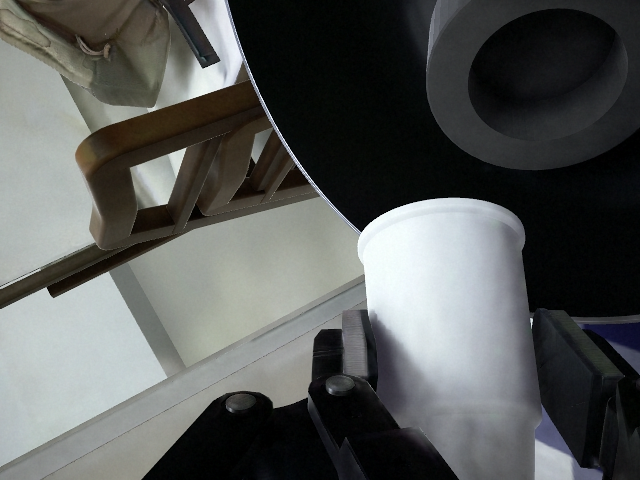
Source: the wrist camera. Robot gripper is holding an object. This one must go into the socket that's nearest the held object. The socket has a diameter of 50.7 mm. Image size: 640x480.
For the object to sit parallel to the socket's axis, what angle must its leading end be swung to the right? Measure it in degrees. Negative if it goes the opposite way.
+5

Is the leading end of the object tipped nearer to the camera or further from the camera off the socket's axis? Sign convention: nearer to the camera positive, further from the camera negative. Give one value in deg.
+15

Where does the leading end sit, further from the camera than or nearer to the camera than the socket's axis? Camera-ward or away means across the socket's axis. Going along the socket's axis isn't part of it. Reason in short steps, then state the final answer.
Leading end at [439, 242], socket at [545, 80]
Gap along the axis ≈ 70.7 mm
Pushed straight in, it lands at [445, 97]
Its miss has a component of 5.9 px further from the camera
Scale that way ≈ 2.48 px/mm
Offset = 5.9 / 2.48 = 2.4 mm
Final answer: further

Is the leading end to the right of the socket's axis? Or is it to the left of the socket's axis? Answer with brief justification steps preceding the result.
Leading end at [439, 242], socket at [545, 80]
Gap along the axis ≈ 70.7 mm
Pushed straight in, it lands at [445, 97]
Its miss has a component of 101.0 px to the left
Scale that way ≈ 3.02 px/mm
Offset = 101.0 / 3.02 = 33.4 mm
Final answer: left

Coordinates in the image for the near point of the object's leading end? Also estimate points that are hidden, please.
[431, 198]

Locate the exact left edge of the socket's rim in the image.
[468, 89]

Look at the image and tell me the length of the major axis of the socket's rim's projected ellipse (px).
163

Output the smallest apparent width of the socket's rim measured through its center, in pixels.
128

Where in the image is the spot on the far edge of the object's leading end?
[445, 277]

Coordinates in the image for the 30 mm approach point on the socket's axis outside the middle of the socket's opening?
[553, 134]

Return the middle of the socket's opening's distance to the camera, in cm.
23.3 cm

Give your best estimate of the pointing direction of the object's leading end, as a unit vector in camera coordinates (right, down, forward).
[0.00, -0.87, 0.50]
